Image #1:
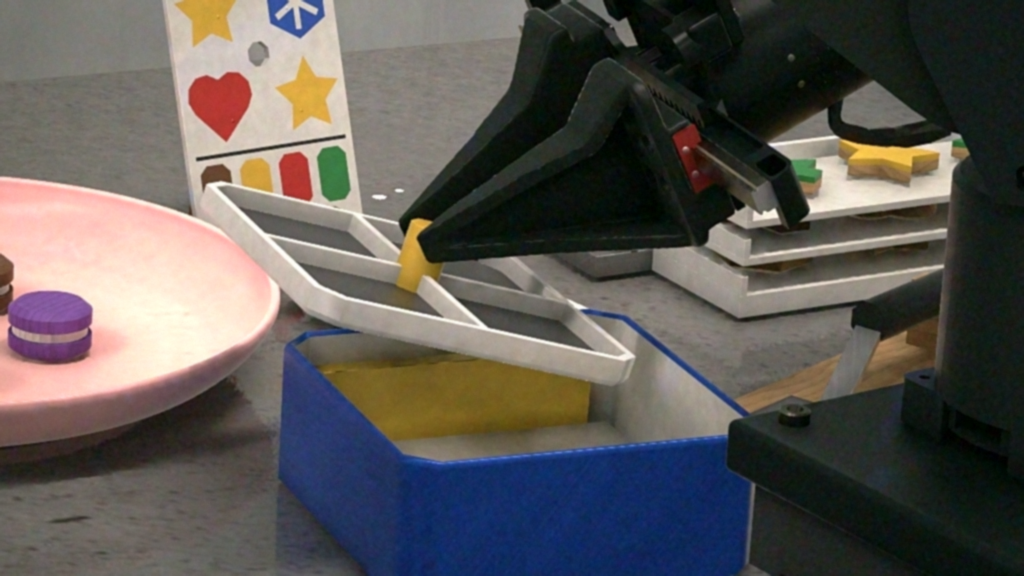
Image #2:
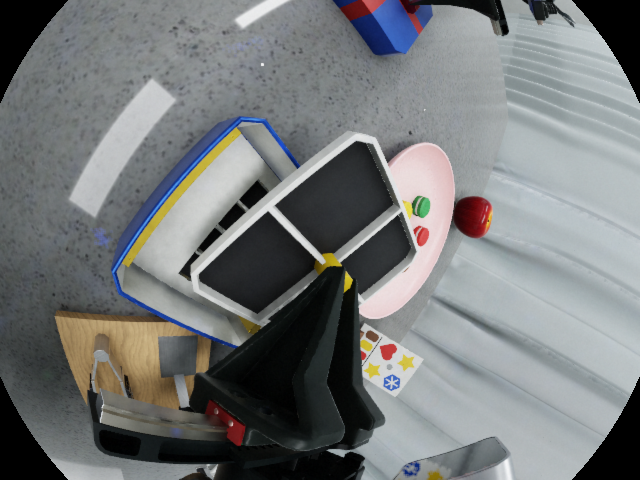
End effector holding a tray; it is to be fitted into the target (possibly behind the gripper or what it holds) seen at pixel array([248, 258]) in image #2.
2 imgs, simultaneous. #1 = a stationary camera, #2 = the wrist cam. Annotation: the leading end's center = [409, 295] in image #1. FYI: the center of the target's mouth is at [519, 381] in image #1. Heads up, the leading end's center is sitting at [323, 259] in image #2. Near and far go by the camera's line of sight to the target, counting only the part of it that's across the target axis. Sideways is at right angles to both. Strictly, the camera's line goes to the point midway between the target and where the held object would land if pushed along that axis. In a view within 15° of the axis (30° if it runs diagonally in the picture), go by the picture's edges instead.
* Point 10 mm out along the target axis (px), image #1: [521, 350]
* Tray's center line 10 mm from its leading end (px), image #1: [419, 265]
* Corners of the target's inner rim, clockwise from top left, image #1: [282, 334], [613, 308], [767, 430], [414, 464]
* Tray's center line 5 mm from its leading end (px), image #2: [326, 264]
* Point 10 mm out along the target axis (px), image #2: [255, 266]
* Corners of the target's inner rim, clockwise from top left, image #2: [254, 109], [349, 238], [253, 353], [107, 284]
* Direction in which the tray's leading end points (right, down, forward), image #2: [-0.40, -0.55, 0.74]
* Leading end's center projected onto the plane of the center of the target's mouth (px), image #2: [302, 245]
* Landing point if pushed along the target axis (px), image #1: [405, 360]
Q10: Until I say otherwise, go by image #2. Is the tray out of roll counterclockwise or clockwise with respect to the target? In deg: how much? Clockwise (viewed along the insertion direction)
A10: 1 degree counterclockwise
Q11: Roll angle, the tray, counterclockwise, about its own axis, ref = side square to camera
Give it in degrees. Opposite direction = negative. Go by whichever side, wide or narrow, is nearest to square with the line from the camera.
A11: +7
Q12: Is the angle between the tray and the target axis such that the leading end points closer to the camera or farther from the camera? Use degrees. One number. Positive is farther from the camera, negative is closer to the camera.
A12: +1
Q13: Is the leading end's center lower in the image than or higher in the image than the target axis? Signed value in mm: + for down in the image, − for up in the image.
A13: -26.8
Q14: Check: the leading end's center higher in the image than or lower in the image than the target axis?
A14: Higher
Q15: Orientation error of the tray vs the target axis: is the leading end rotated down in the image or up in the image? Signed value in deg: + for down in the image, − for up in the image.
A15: -16
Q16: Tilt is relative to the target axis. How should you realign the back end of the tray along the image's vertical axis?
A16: Tilt it up
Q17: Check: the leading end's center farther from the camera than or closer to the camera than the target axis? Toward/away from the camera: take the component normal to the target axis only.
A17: Farther
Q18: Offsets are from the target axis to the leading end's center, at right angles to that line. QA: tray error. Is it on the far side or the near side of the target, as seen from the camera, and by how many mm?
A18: Far side, 26.3 mm
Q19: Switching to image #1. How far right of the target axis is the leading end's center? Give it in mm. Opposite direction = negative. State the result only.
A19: -35.3
